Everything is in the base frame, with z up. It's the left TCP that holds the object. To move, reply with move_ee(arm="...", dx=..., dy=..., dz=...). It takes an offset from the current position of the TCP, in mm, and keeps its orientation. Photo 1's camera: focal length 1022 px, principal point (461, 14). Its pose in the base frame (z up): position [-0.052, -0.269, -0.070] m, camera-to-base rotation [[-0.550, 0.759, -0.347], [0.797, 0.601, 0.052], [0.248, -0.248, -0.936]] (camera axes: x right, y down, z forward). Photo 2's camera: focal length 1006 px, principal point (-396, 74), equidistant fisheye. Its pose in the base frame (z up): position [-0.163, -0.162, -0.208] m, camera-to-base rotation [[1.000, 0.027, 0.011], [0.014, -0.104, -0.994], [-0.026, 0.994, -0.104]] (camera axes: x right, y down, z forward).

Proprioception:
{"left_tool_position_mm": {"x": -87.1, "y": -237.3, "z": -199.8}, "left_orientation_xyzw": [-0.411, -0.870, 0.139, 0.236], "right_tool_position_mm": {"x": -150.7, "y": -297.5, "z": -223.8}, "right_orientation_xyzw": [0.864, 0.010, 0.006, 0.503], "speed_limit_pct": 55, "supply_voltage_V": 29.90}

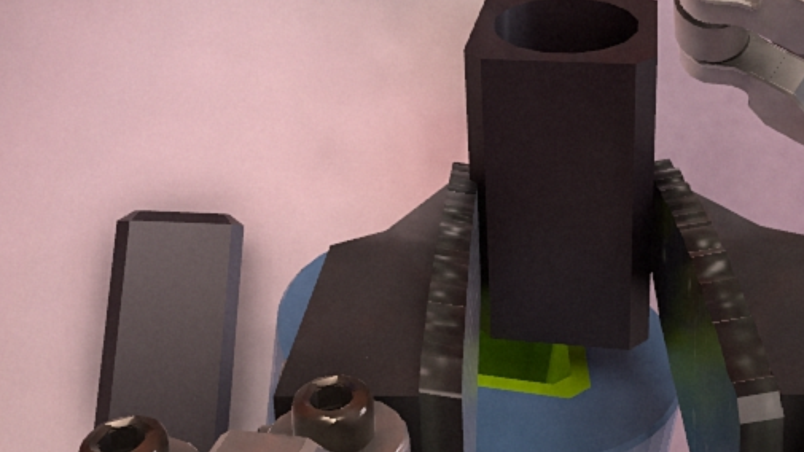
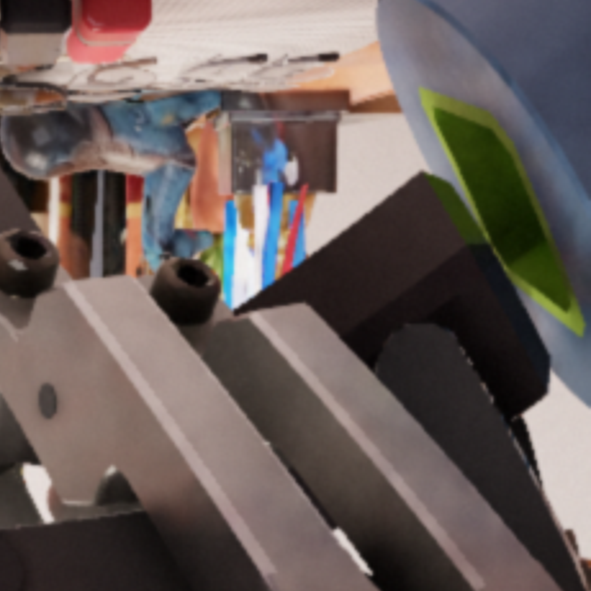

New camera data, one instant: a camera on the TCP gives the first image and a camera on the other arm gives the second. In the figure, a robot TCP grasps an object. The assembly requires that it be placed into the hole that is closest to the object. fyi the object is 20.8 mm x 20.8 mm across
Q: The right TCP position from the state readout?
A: {"x": -150.7, "y": -297.5, "z": -223.8}

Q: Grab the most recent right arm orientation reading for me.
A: [0.864, 0.010, 0.006, 0.503]

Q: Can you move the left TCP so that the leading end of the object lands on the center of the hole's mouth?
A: move_ee(arm="left", dx=7.7, dy=-6.5, dz=-5.7)
